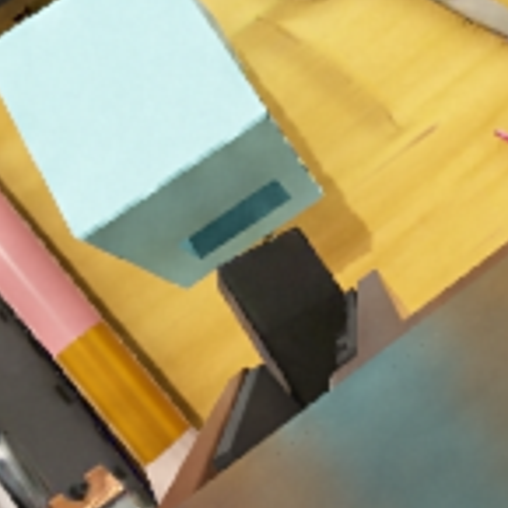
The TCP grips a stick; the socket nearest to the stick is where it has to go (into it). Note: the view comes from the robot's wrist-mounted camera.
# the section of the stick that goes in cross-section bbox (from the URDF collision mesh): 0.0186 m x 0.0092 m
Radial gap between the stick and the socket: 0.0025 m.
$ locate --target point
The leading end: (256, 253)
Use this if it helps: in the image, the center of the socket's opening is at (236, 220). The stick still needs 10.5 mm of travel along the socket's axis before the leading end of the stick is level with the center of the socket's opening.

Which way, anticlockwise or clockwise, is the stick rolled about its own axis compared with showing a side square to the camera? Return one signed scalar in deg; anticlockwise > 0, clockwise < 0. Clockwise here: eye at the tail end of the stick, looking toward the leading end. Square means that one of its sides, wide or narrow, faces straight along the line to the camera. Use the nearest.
-13.9
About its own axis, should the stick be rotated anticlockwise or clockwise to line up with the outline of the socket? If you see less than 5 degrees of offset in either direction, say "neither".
Anticlockwise
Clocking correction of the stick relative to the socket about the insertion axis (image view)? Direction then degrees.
CCW 20.6 deg
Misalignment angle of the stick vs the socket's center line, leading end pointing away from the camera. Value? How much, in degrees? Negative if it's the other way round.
0.0
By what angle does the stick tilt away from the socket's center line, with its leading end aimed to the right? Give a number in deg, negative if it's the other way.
-0.9
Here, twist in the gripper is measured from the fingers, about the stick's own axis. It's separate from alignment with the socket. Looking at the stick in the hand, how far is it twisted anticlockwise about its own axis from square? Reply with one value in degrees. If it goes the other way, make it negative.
-27.4
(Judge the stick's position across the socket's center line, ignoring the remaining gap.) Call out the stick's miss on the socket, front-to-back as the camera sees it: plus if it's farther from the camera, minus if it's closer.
-6.1 mm
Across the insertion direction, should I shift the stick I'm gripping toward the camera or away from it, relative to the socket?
I should shift it away from the camera.
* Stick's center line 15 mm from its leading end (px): (296, 317)
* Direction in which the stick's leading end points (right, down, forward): [-0.56, -0.76, 0.34]
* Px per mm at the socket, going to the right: 4.9
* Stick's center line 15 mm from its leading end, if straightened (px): (295, 317)
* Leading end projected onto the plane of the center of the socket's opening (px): (229, 211)
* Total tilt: 0.9 degrees
